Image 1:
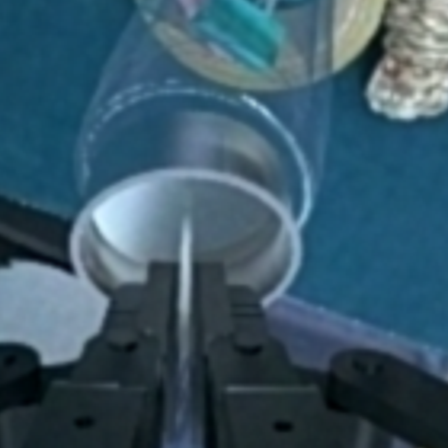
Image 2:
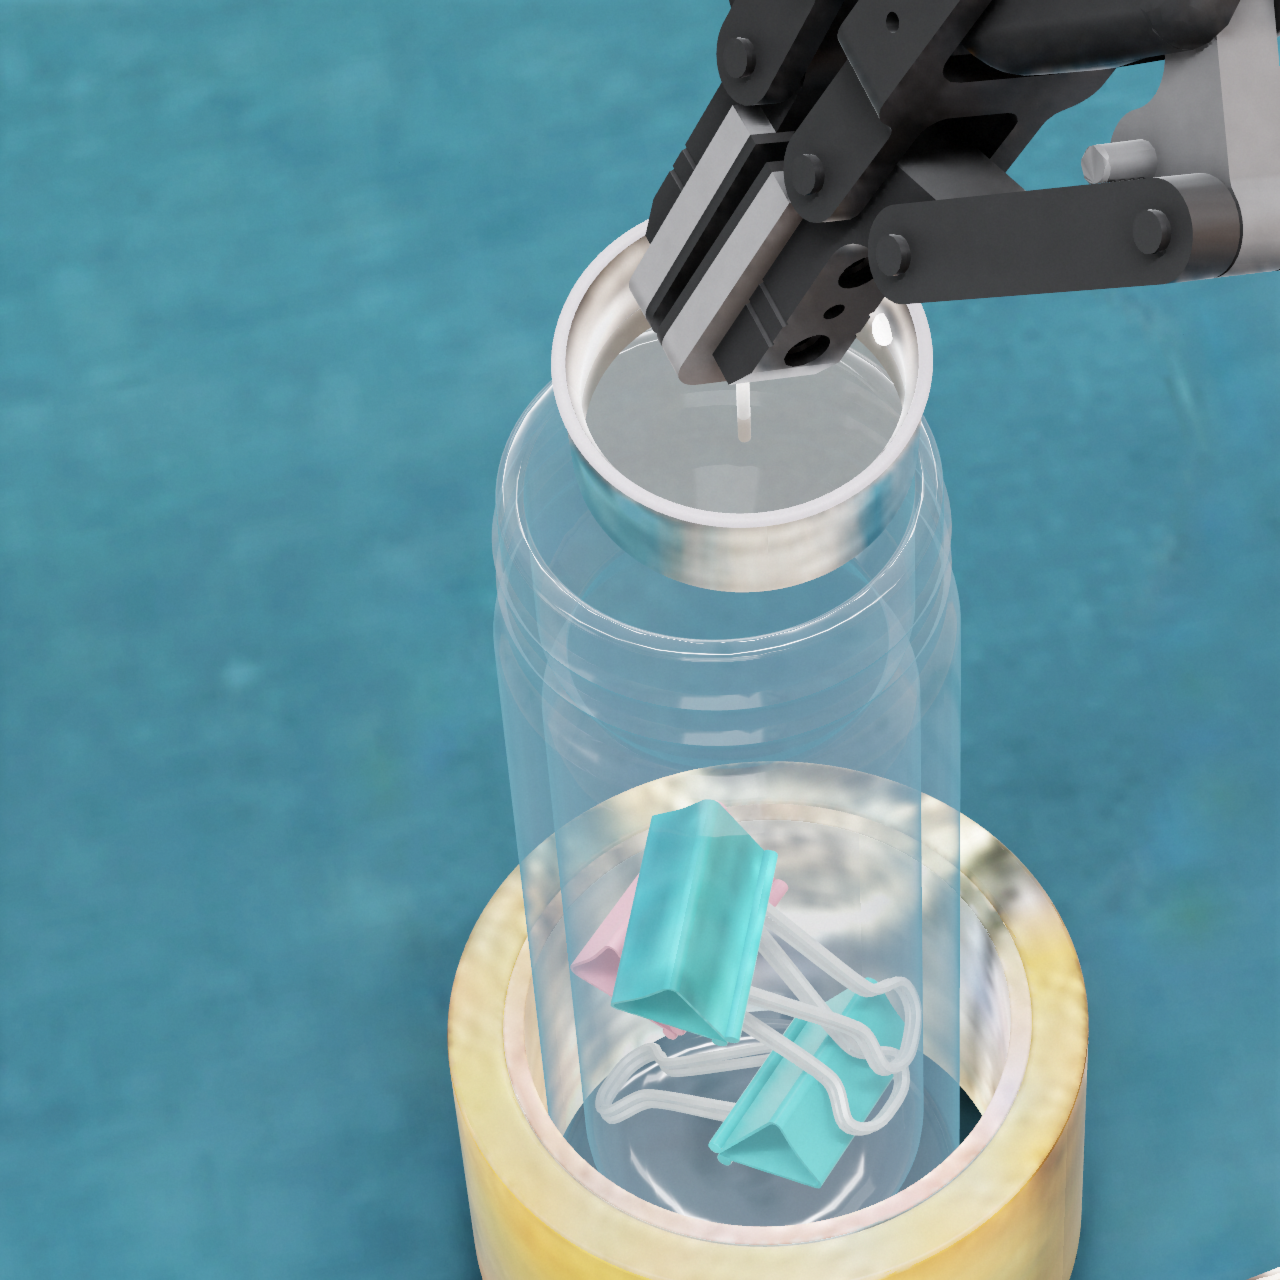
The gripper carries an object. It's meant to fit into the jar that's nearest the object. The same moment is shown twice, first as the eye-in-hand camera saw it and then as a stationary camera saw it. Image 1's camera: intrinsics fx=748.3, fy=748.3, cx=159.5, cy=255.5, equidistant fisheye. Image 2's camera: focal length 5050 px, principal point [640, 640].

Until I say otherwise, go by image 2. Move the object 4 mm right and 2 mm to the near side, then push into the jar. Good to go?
Not yet. That move goes the wrong way. Swing the object's rear end 11 deg to the far side, pivoting on its leading end. Move the object 4 mm left and 2 mm to the near side. Then push it straight in.
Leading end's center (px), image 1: [186, 189]
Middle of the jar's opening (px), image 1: [192, 187]
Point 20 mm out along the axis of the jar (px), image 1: [176, 241]
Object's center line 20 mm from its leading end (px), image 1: [185, 251]
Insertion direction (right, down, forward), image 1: [0.21, -0.68, 0.70]
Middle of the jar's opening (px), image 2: [718, 481]
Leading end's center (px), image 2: [744, 439]
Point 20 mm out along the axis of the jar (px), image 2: [713, 385]
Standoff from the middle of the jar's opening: 6 mm
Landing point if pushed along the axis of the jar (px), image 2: [746, 468]
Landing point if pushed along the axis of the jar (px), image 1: [191, 173]
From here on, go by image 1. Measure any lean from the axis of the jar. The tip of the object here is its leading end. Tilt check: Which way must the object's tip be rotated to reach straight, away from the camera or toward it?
The tip must be rotated 2° away from the camera.
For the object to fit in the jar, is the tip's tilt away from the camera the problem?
No
